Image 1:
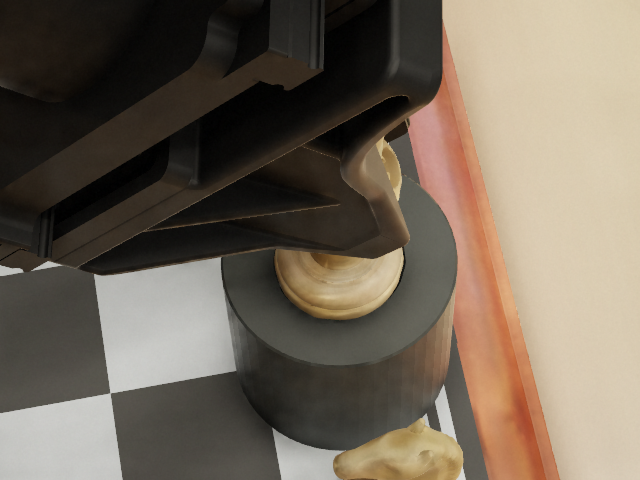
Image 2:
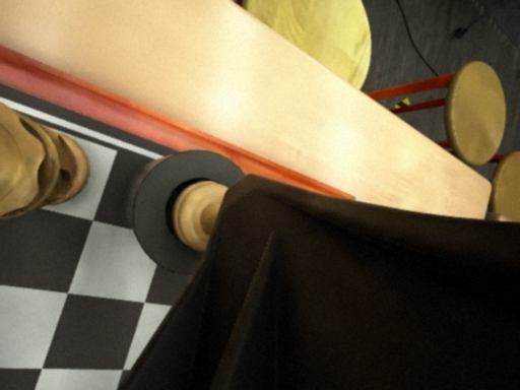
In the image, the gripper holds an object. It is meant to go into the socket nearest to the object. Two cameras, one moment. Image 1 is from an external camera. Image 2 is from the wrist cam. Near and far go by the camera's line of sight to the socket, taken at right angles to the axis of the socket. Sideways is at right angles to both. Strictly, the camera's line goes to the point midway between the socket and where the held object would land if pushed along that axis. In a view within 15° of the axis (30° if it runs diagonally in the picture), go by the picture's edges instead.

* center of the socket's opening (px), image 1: x=339, y=258
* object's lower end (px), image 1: x=338, y=262
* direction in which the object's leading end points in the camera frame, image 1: [0.00, 0.39, 0.92]
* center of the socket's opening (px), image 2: x=201, y=213
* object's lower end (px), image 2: x=205, y=215
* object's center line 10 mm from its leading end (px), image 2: x=214, y=218
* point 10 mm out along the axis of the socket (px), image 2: x=208, y=216
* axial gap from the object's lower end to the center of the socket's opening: 1.5 mm
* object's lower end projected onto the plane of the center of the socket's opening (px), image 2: x=204, y=214
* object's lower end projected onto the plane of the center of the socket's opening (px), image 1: x=338, y=264
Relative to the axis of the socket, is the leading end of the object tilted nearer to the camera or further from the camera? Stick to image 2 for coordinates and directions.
nearer
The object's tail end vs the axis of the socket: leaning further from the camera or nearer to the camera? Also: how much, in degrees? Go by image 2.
5° further
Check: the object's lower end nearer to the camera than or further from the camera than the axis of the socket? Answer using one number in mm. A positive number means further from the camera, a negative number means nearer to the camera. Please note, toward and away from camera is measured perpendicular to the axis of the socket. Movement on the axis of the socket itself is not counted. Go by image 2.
+1.6
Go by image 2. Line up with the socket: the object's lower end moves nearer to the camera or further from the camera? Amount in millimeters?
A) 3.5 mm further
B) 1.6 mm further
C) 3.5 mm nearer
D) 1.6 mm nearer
D
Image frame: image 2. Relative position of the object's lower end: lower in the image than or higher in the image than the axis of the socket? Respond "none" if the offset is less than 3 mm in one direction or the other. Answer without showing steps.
none
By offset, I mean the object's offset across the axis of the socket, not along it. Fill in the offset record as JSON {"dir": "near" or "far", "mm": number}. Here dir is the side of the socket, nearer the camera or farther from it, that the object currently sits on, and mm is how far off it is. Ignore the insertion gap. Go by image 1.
{"dir": "near", "mm": 1.6}
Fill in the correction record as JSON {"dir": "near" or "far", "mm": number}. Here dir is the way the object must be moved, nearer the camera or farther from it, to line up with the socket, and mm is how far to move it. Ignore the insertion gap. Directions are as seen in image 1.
{"dir": "far", "mm": 1.6}
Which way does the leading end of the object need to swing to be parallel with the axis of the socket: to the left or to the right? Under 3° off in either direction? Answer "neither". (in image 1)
neither
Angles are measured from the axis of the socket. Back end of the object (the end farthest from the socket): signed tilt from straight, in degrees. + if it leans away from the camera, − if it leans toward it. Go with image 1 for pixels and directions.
-5°
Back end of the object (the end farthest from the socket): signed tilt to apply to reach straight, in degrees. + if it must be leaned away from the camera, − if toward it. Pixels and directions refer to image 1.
5°
